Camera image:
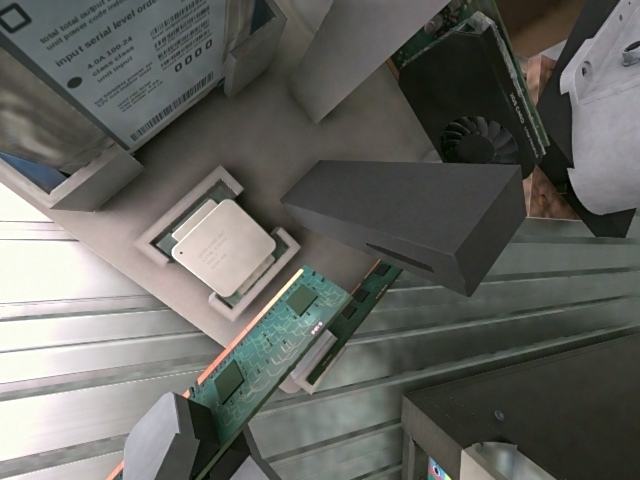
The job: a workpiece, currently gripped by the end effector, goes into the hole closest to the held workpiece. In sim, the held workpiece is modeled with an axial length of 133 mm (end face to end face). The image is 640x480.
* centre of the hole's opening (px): (395, 255)
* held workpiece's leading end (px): (326, 278)
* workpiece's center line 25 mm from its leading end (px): (279, 331)
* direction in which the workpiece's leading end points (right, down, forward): [0.67, -0.71, 0.22]
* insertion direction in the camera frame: [0.66, -0.72, 0.22]
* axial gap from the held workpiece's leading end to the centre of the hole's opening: 24 mm
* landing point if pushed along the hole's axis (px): (365, 232)
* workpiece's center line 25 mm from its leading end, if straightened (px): (279, 332)

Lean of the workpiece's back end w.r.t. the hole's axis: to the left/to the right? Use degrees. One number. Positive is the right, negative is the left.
-1

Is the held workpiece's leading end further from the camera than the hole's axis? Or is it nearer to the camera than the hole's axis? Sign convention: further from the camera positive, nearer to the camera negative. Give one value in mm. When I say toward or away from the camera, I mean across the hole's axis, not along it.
0
